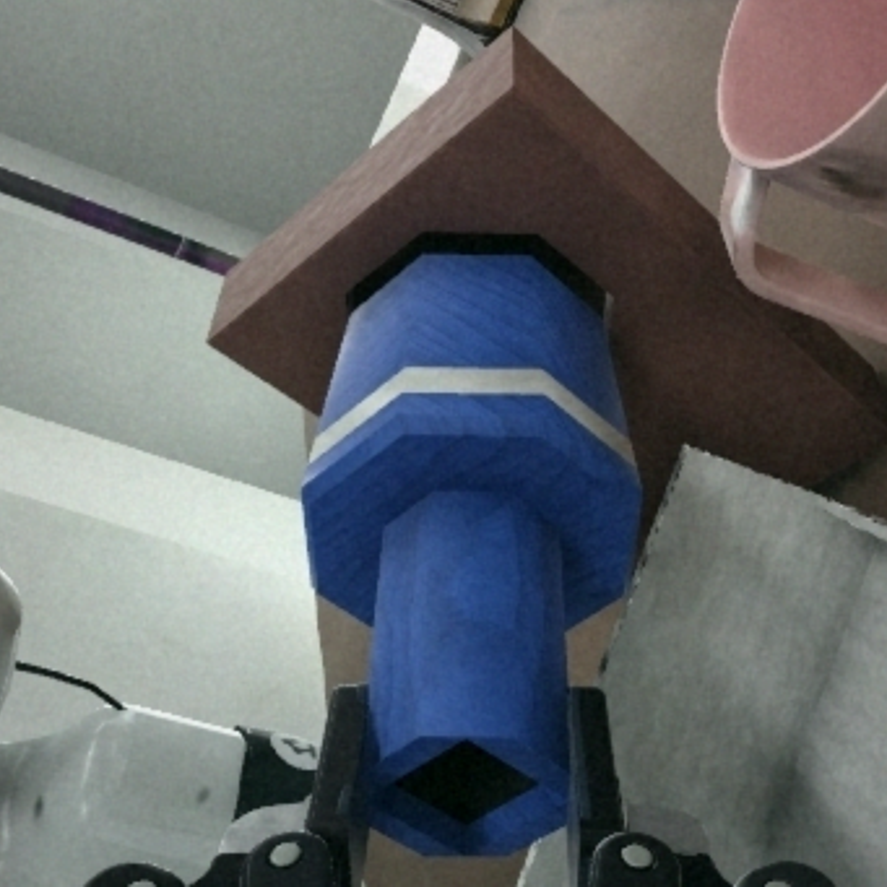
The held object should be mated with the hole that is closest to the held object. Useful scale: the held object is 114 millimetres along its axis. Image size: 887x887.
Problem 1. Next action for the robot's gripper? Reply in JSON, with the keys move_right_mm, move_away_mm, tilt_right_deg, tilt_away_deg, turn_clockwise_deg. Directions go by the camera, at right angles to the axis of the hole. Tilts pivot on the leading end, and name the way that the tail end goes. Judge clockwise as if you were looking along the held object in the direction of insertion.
{"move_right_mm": 0.6, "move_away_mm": -3.3, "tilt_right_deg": 0, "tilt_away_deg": 5, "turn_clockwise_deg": 0}
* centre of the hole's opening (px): (479, 336)
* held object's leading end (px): (476, 355)
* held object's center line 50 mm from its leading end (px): (472, 508)
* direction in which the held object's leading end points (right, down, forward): [-0.01, -0.56, 0.83]
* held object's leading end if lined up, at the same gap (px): (478, 345)
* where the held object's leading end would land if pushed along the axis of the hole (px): (476, 346)
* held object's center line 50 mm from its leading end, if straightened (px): (471, 521)
